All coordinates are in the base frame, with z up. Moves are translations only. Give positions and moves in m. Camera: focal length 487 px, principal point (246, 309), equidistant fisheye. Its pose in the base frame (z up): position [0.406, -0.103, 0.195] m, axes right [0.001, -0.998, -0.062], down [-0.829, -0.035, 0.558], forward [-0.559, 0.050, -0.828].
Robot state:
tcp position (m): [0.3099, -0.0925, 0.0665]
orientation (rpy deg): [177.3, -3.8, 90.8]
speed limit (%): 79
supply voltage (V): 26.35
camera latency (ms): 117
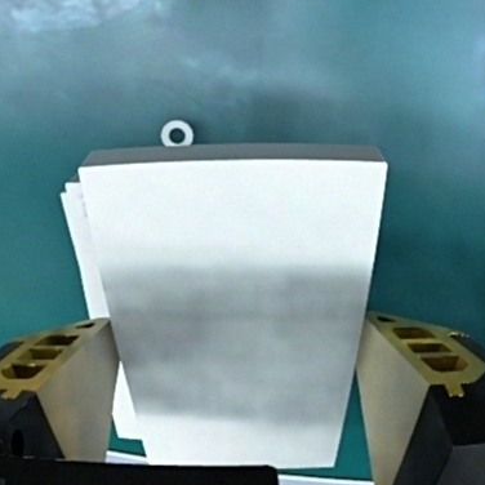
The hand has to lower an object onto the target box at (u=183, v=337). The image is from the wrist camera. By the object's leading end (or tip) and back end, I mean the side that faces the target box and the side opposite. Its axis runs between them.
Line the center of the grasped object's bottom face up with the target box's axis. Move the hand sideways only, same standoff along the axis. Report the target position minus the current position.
[-0.0202, 0.0240, 0.0000]
